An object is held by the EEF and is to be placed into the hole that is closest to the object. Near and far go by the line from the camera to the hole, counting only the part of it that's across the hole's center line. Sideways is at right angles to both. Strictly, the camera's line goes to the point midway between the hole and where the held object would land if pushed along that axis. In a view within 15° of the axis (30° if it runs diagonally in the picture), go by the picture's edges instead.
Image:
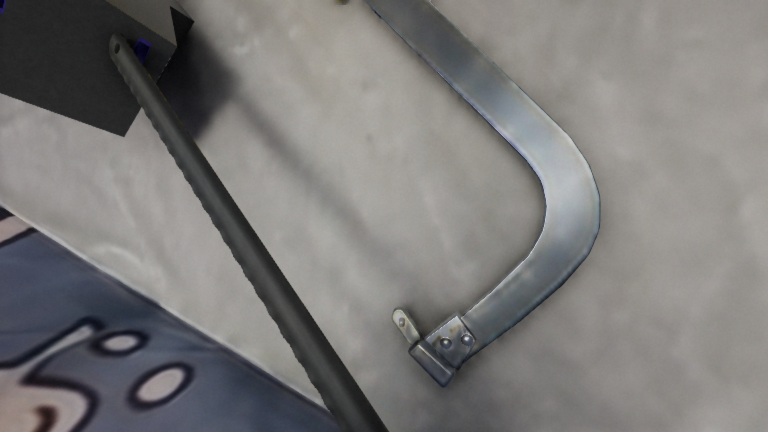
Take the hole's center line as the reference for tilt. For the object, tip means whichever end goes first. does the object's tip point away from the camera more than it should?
no
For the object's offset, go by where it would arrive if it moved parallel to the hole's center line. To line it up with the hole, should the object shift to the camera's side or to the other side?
the other side
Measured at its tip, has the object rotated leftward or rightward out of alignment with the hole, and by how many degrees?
Leftward, 17°
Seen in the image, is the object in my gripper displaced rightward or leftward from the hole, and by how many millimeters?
Leftward, 7.7 mm
